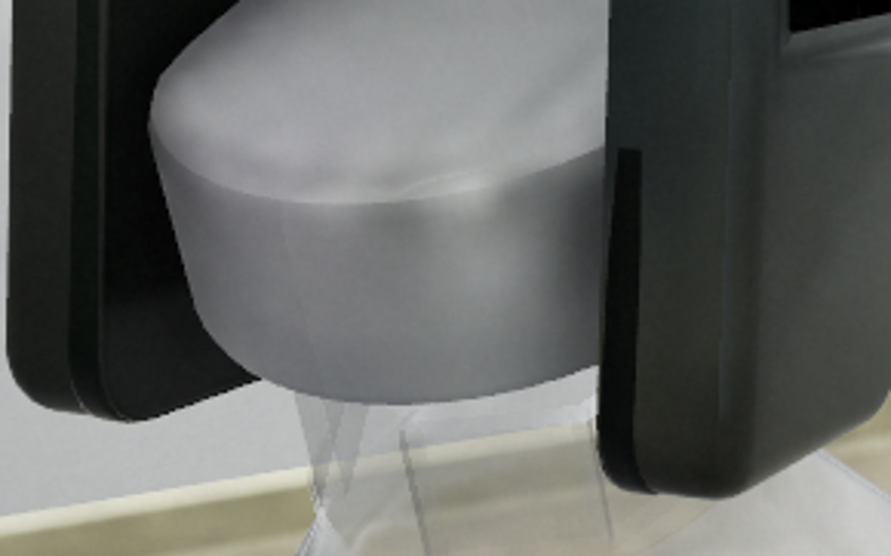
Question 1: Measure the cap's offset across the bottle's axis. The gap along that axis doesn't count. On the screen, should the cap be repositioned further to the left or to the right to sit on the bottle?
It should be repositioned further to the right.
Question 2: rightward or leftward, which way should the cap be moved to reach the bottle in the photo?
rightward
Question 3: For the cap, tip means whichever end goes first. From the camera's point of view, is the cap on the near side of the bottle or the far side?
The near side.
